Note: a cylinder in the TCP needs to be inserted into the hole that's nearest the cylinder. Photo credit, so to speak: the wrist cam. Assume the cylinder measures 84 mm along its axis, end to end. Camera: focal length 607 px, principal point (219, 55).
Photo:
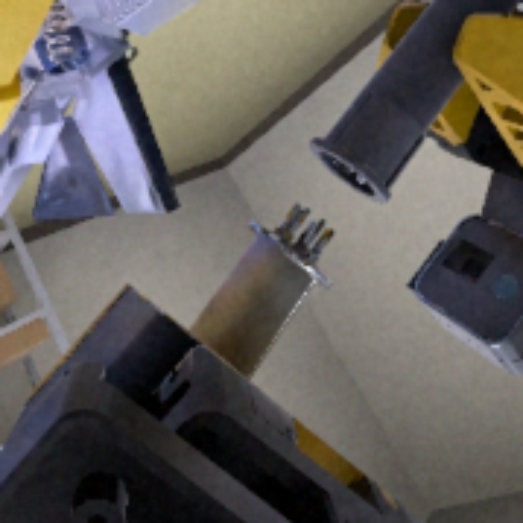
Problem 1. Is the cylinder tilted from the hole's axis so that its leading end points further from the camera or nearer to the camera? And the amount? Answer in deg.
further, 3°
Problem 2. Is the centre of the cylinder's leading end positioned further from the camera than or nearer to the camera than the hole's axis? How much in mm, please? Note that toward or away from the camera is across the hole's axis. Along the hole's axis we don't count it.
Unclear from this view: somewhere between 26.0 mm nearer and 6.0 mm nearer. I'd look again from closer, or from another side.
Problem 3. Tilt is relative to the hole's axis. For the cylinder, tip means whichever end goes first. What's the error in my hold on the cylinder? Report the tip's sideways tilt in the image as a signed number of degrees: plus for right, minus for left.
-2°
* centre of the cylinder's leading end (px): (315, 217)
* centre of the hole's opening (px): (346, 173)
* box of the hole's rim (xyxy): [319, 151, 374, 195]
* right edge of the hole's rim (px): (374, 195)
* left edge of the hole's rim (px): (319, 152)
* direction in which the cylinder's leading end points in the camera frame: [0.62, -0.74, 0.27]
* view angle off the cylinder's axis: 81°
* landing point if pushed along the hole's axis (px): (352, 169)
